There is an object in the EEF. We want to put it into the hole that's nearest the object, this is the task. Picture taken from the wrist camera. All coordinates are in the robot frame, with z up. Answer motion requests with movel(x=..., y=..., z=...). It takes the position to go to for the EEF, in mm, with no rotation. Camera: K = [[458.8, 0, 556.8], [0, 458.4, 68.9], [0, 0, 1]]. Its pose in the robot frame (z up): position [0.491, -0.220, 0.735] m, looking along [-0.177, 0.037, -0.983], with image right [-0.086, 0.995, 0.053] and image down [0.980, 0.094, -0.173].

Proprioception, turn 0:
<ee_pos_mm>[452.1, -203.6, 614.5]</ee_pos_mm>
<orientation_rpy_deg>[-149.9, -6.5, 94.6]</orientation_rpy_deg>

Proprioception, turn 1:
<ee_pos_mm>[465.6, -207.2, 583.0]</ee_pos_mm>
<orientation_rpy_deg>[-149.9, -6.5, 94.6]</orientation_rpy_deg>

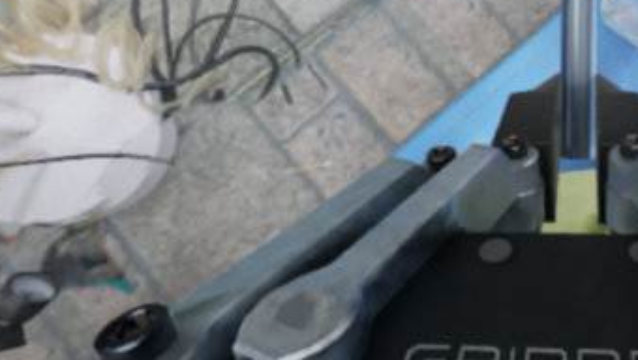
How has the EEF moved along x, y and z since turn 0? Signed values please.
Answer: [13.5, -3.6, -31.5]

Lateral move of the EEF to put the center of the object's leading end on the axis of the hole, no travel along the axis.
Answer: movel(x=465.6, y=-207.5, z=582.8)

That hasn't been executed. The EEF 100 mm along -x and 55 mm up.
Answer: movel(x=365.6, y=-207.2, z=638.0)
